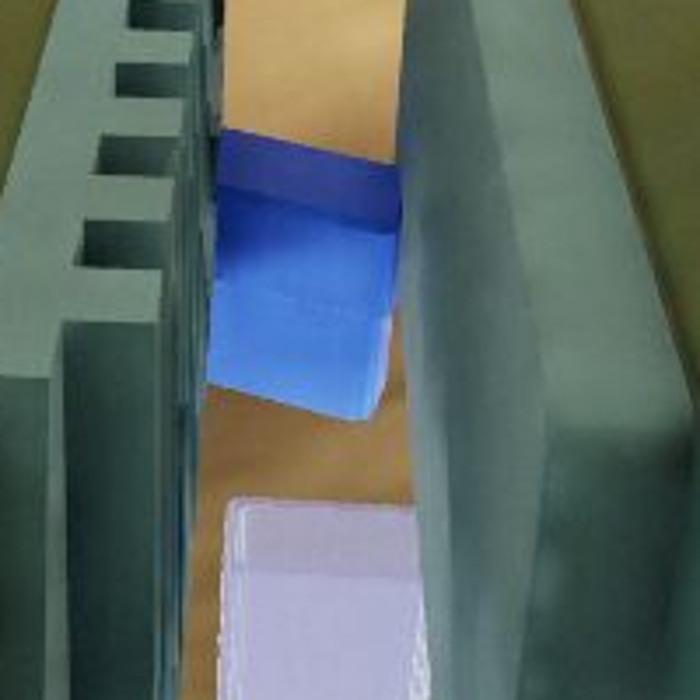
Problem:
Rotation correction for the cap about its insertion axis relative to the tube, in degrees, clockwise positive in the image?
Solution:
-17
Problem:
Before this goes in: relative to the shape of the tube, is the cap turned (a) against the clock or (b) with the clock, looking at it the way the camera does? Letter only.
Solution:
b
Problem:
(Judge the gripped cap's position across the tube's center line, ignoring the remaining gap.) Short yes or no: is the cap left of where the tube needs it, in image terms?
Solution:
Yes
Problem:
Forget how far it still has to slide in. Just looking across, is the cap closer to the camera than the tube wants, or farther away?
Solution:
farther away
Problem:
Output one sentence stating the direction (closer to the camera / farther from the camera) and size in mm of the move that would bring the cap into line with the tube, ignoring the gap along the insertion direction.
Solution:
Move it 5 mm closer to the camera.
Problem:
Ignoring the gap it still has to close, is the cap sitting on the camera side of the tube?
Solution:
No
